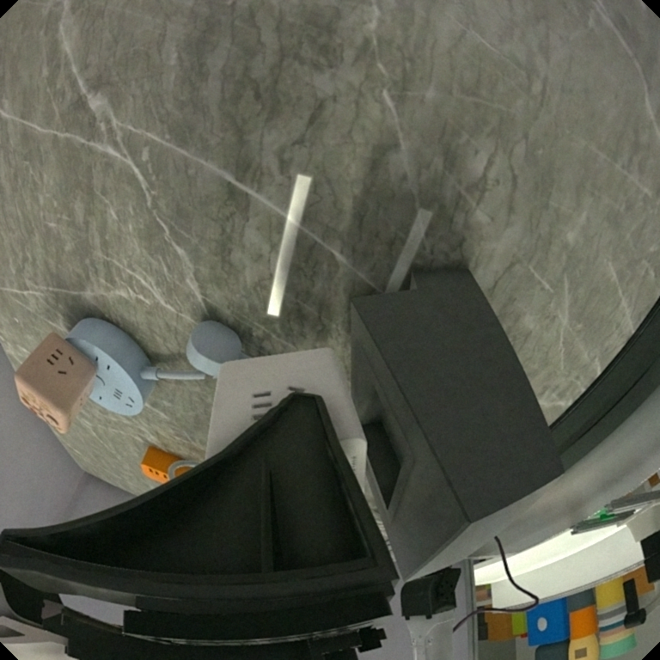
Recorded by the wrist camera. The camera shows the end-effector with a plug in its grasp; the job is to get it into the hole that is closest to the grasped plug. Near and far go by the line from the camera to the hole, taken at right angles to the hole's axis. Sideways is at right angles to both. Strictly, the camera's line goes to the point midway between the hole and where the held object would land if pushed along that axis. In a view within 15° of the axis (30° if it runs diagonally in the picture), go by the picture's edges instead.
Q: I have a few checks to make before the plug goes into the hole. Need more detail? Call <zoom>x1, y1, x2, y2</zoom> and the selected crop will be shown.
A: <zoom>190, 290, 500, 600</zoom>
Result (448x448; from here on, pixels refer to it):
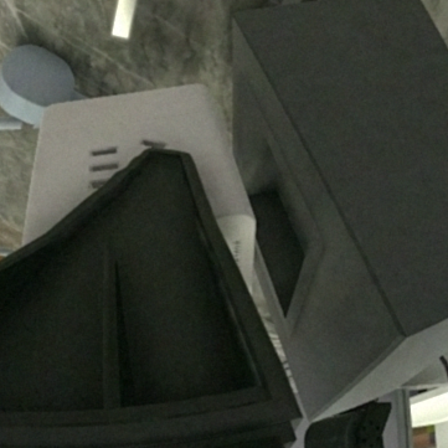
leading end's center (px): [231, 200]
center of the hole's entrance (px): [266, 212]
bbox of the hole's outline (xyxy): [240, 91, 310, 319]
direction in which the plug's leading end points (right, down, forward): [0.98, -0.14, 0.12]
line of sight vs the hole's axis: 77°
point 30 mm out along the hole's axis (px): [181, 231]
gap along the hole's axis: 11.8 mm
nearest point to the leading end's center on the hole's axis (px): [233, 220]
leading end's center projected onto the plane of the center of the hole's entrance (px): [265, 192]
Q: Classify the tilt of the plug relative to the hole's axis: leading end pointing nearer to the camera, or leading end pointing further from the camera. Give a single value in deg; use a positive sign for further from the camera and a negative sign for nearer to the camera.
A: -1
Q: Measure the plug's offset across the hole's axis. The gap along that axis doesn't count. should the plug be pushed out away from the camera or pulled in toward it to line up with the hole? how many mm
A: pushed out away from the camera, 4.9 mm
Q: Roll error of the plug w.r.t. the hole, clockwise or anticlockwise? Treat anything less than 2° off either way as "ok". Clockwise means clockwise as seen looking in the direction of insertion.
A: anticlockwise
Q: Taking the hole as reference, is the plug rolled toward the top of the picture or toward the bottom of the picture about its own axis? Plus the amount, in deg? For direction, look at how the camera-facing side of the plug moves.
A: 5° up
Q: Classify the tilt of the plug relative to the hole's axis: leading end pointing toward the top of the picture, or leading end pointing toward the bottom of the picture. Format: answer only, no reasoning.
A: down
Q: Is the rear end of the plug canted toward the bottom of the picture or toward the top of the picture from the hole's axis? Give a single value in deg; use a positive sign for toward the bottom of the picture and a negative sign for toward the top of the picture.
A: -2
